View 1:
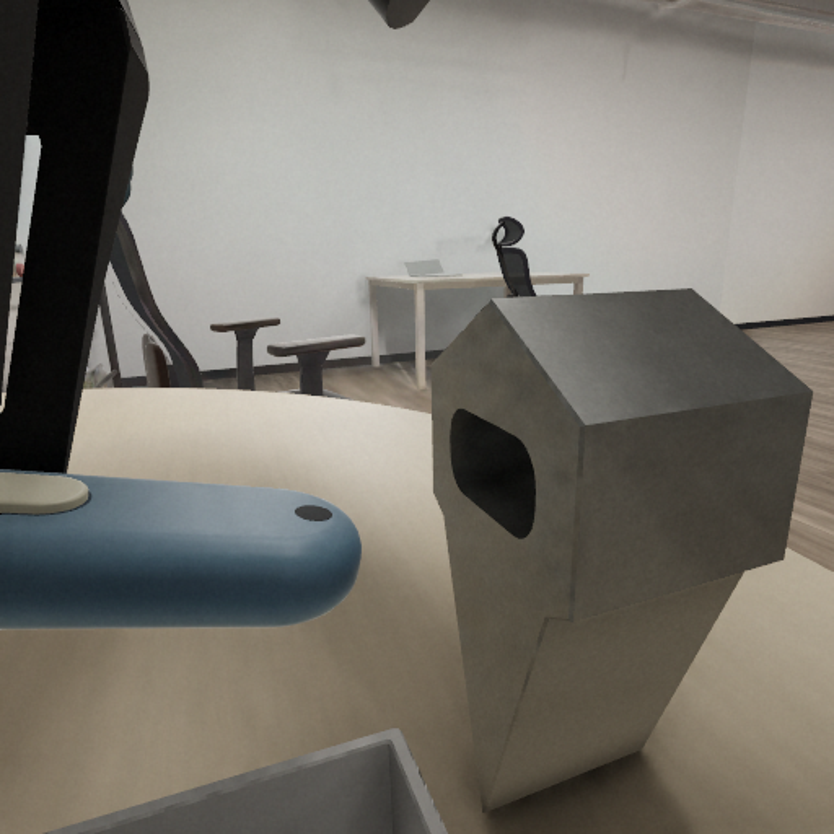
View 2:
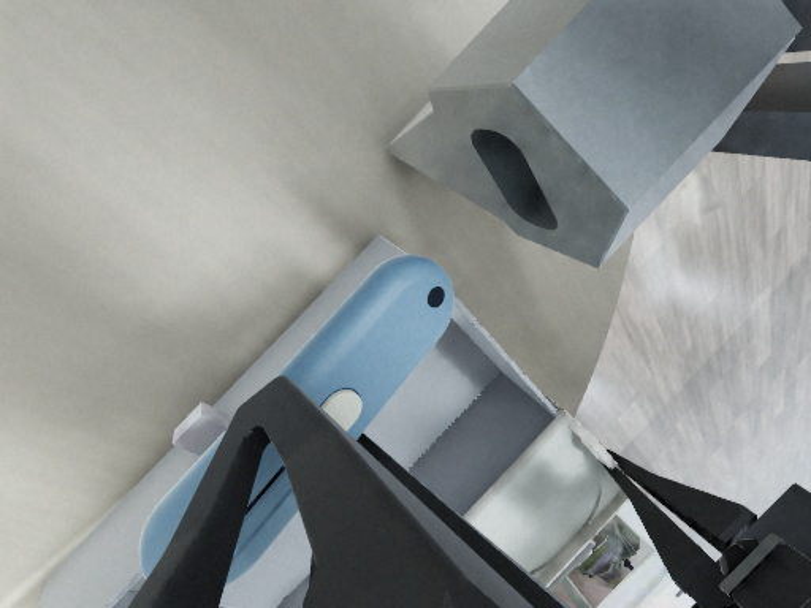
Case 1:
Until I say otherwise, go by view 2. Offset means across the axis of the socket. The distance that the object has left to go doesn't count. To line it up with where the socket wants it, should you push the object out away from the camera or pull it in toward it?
Pull in
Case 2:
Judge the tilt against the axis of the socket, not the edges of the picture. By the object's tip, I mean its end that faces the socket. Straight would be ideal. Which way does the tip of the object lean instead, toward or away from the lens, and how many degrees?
Away from the lens, 13°
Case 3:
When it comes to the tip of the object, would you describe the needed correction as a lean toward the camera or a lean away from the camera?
Toward
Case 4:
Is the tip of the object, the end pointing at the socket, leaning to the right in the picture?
No
